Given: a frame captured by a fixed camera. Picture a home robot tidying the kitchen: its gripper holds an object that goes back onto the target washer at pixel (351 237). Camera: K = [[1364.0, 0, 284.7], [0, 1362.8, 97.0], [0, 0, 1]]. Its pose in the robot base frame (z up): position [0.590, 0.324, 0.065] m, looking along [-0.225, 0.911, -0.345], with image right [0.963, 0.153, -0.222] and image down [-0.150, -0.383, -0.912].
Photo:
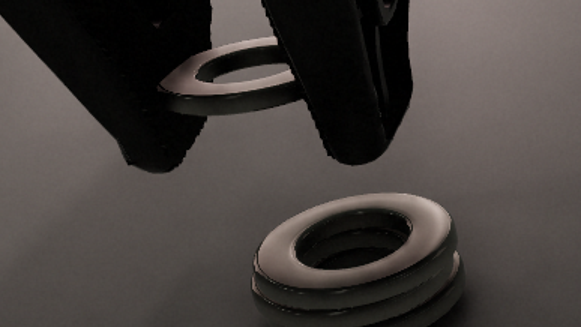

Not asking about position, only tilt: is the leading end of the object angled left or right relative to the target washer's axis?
left
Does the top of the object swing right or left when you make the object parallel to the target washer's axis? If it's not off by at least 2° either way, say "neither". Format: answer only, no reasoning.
left
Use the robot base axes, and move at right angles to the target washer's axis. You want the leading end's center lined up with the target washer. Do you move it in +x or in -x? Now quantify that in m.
+x, 0.0083 m
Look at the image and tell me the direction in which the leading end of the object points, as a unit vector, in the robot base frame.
[-0.04, -0.06, -1.00]
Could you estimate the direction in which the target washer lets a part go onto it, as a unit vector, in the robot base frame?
[0.00, 0.00, -1.00]
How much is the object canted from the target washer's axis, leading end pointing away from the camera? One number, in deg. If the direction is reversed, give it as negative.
-3
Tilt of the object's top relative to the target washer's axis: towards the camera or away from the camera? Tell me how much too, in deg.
away, 3°
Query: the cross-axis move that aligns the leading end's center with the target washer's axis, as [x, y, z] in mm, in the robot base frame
[8.3, -10.5, 0.0]
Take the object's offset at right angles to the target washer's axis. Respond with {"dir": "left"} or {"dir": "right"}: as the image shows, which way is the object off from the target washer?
{"dir": "left"}
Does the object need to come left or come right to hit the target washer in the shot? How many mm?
Right, 5.6 mm
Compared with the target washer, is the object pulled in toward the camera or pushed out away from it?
Pushed out
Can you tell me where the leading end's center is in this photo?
[254, 82]
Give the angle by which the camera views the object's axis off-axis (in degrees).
74°
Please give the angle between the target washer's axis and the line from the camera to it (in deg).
63°
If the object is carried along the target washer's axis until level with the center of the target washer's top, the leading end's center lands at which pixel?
[284, 199]
